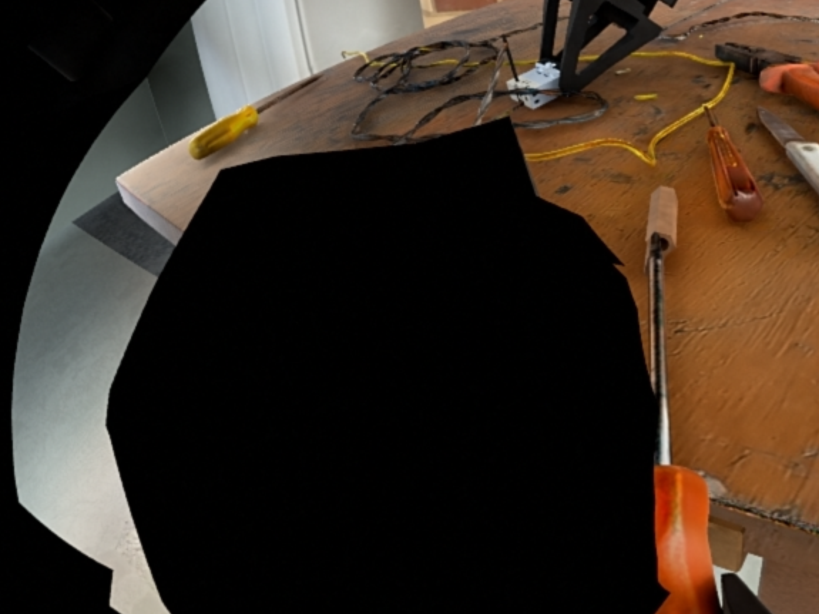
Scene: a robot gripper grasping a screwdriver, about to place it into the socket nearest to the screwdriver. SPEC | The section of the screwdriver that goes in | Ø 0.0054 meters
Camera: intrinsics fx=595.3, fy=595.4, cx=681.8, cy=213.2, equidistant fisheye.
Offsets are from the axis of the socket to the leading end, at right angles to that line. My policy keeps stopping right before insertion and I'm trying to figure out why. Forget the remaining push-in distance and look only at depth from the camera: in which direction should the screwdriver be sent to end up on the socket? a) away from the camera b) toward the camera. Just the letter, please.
a
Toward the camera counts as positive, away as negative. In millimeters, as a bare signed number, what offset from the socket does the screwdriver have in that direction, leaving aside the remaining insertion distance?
7.3
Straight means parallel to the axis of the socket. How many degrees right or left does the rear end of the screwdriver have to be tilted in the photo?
4° left.
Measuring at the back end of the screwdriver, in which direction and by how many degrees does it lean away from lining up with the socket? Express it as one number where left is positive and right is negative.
-4°
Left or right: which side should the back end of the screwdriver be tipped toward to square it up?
Left
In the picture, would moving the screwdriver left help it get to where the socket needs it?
No
